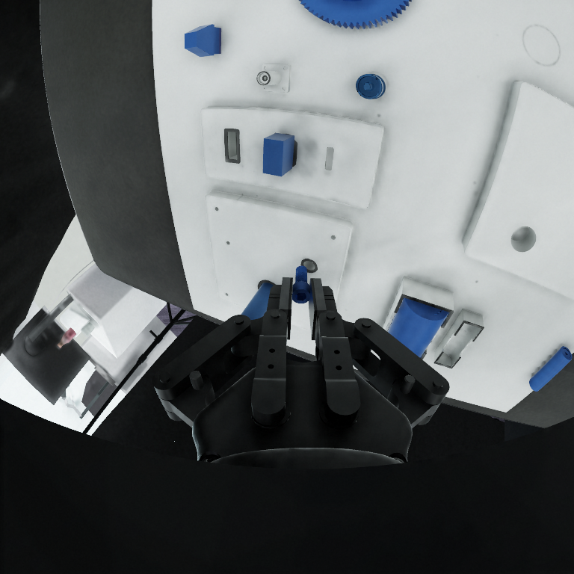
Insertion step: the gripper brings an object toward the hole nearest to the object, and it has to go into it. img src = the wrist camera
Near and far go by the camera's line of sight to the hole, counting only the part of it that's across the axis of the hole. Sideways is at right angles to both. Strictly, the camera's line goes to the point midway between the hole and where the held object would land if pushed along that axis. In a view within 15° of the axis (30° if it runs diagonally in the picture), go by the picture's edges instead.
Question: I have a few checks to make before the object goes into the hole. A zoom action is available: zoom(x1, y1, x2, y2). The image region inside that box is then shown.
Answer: zoom(230, 220, 330, 320)
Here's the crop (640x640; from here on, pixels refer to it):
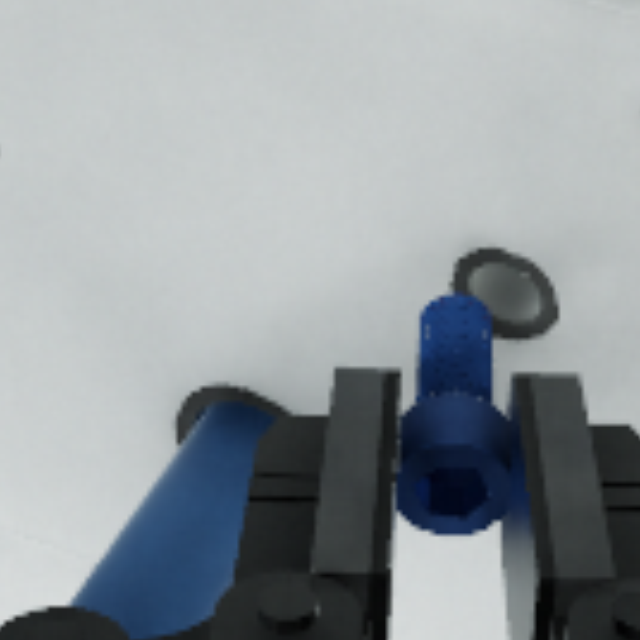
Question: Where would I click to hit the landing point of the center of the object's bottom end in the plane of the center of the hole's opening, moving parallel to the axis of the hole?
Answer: (472, 291)
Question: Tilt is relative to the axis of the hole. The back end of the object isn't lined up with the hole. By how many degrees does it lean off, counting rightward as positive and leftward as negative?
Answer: +17.8°
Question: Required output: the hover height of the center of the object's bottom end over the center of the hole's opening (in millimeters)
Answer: 5.6 mm
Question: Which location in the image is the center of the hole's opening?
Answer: (504, 295)
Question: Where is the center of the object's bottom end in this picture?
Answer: (455, 319)
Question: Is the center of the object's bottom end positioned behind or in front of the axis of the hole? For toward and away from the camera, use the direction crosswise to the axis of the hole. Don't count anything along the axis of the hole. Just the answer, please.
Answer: behind
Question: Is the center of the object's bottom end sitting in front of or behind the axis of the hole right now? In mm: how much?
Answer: behind, 1.9 mm
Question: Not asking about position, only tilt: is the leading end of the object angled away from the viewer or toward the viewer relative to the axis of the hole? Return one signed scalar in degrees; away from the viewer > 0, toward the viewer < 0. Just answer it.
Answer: 8.6
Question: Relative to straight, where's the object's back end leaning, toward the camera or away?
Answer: It's leaning toward the camera.
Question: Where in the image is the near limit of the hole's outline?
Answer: (519, 269)
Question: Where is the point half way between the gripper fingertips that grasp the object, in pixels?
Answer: (452, 485)
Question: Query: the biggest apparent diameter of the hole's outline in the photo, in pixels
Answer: 78 px
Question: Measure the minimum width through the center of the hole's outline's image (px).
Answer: 58 px
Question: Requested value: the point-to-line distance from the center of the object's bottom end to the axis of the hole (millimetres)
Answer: 3.8 mm
